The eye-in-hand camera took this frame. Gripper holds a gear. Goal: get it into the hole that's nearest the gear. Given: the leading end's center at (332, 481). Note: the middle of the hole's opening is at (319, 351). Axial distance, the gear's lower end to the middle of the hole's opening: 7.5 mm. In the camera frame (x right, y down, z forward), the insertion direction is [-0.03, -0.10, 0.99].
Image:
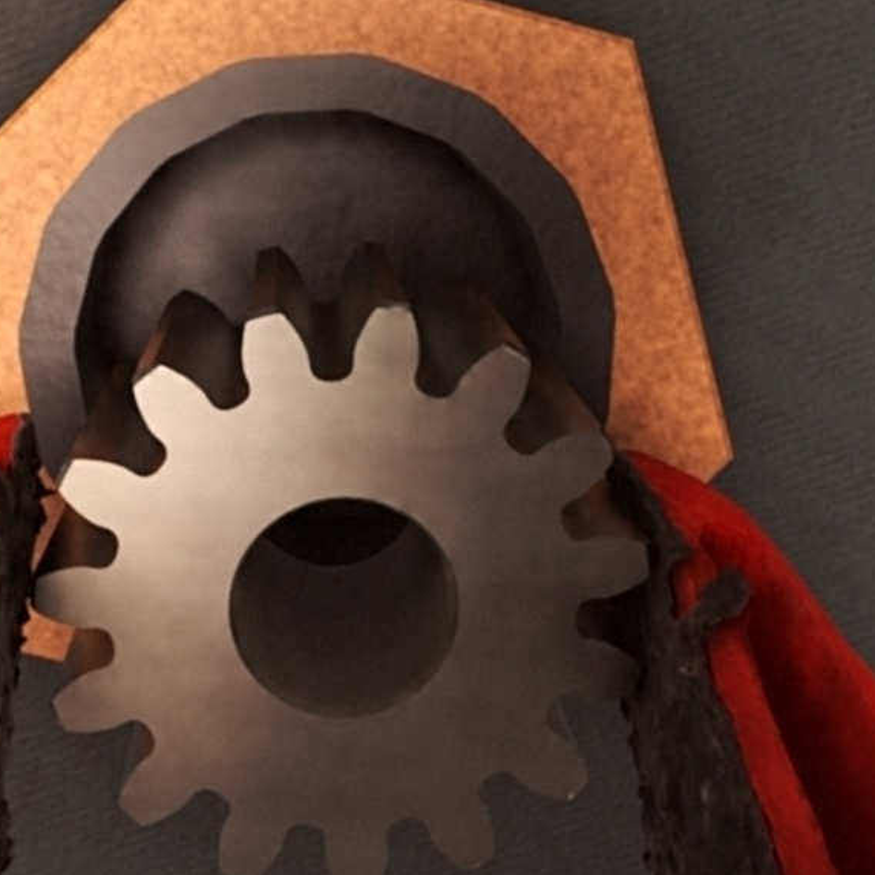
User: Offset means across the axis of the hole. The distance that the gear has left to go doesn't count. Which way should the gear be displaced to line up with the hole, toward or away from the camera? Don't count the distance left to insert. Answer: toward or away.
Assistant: toward
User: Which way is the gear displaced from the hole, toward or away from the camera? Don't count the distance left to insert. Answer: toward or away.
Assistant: away
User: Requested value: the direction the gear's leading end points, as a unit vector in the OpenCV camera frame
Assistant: [-0.02, -0.11, 0.99]
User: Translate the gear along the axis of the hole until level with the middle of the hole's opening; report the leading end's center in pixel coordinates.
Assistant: (329, 454)
